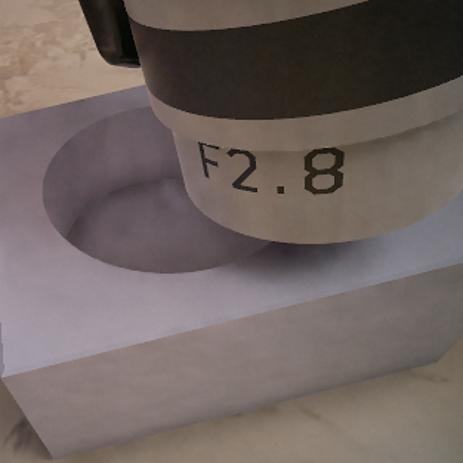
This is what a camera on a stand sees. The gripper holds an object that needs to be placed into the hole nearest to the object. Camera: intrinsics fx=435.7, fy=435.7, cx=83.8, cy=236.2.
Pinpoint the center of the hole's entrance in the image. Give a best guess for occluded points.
(165, 173)
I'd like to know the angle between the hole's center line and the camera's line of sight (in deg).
50
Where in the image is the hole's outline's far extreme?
(184, 104)
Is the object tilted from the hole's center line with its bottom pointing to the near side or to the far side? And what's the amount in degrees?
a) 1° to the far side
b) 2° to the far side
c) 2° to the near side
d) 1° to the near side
c
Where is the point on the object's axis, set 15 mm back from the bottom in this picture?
(309, 85)
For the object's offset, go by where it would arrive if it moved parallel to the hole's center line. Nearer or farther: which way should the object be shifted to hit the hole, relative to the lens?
Farther
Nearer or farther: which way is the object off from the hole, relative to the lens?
Nearer
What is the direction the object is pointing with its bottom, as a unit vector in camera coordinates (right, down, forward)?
[0.33, 0.71, 0.62]
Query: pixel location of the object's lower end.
(310, 156)
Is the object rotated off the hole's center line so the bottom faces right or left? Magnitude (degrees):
13° right
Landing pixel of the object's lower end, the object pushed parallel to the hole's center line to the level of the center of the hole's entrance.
(298, 194)
